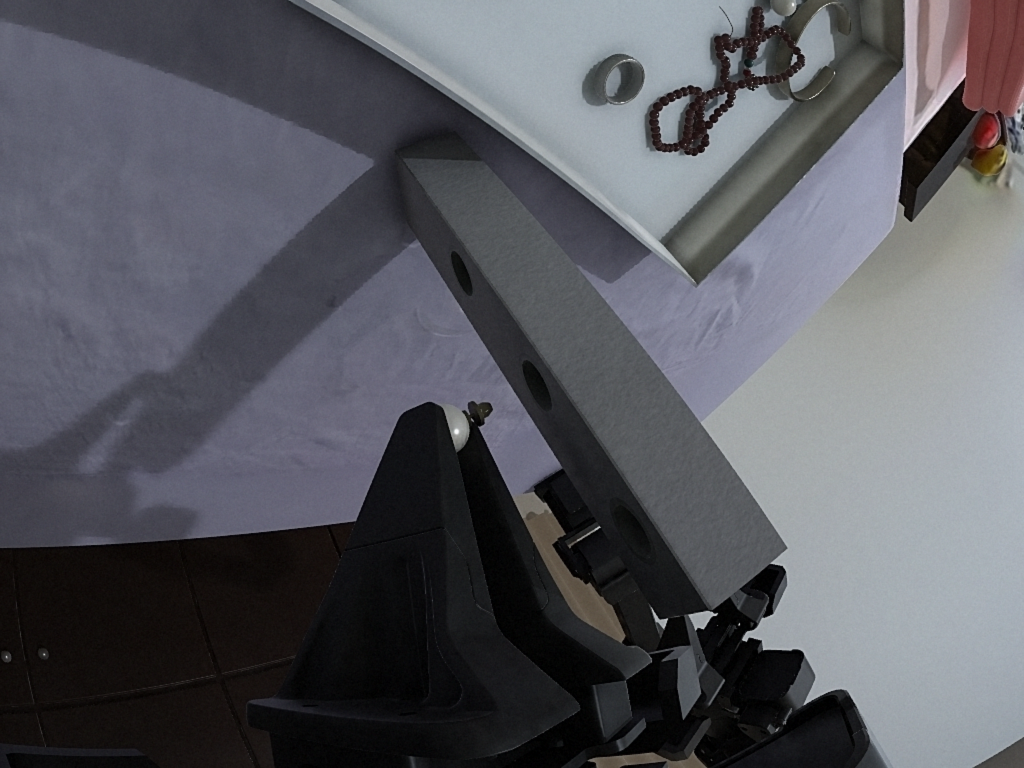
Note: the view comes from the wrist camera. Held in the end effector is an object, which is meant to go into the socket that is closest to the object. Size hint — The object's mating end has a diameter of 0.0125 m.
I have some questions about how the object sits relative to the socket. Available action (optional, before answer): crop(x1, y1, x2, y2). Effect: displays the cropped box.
crop(430, 320, 600, 490)
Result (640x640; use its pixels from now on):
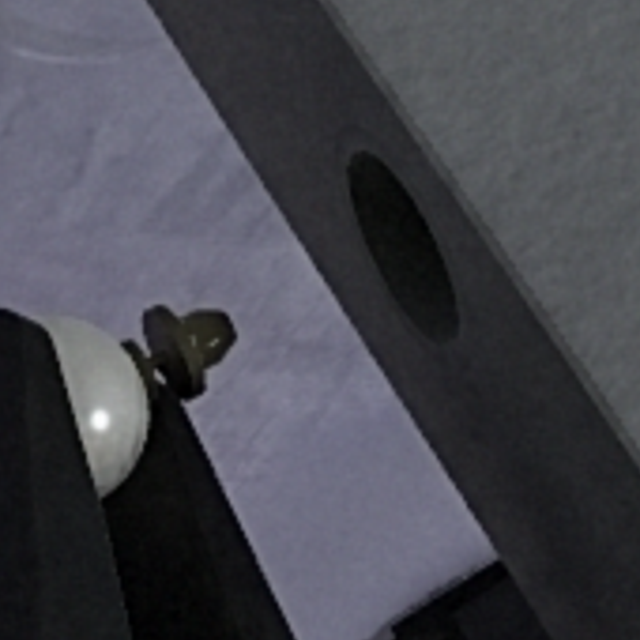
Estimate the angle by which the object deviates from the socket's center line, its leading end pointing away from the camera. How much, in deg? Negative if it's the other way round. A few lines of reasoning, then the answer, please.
If it were straight, the object would be seen about 79° from end-on
It's seen about 71° from end-on
Its rear end leans 79 - 71 = 8° toward the camera, so its leading end points away from the camera
So: 8
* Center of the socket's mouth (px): (401, 249)
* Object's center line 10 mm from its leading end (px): (102, 388)
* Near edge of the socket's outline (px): (432, 234)
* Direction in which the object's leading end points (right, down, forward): [0.83, -0.40, 0.38]
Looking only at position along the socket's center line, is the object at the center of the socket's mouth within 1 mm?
No
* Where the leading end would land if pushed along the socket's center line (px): (398, 242)
